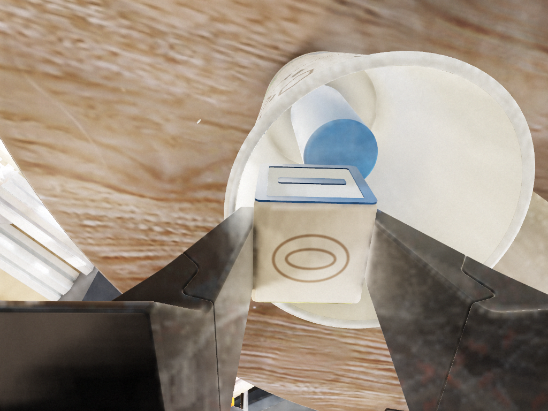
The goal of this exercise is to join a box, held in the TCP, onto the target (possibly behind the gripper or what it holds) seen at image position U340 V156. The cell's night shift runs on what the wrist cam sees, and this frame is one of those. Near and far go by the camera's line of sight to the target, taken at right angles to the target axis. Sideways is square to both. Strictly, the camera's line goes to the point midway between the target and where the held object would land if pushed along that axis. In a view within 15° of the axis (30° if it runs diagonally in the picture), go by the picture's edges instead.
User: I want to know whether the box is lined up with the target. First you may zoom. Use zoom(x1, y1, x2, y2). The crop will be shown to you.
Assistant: zoom(140, 50, 400, 310)
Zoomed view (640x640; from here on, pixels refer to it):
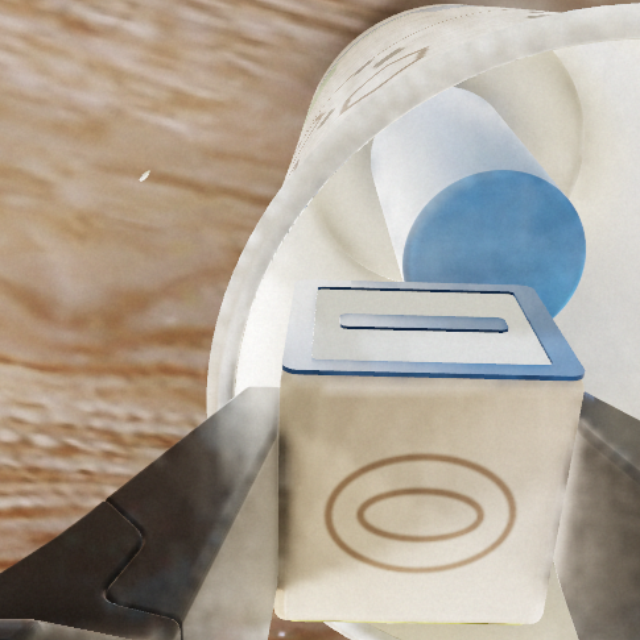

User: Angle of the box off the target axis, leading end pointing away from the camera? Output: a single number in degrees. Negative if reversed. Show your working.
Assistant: If it were straight, the box would be seen about 31° from end-on
It's seen about 27° from end-on
Its rear end leans 31 - 27 = 4° closer to the camera, so its leading end points farther from the camera
Answer: 4

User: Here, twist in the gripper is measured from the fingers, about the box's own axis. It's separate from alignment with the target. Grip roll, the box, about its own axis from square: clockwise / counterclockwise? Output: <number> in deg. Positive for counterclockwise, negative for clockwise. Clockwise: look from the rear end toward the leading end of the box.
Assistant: -1

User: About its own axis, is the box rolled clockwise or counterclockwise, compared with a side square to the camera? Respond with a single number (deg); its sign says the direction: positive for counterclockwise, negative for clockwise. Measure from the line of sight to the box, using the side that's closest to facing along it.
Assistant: -14
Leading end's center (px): (403, 393)
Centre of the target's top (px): (495, 263)
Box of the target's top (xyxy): [403, 172, 587, 346]
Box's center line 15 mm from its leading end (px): (414, 451)
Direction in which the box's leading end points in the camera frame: [-0.02, -0.44, 0.90]
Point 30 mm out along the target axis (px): (541, 349)
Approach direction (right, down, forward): [-0.05, -0.48, 0.87]
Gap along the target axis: 33.4 mm
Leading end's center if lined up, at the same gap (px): (547, 361)
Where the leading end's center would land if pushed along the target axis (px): (378, 290)
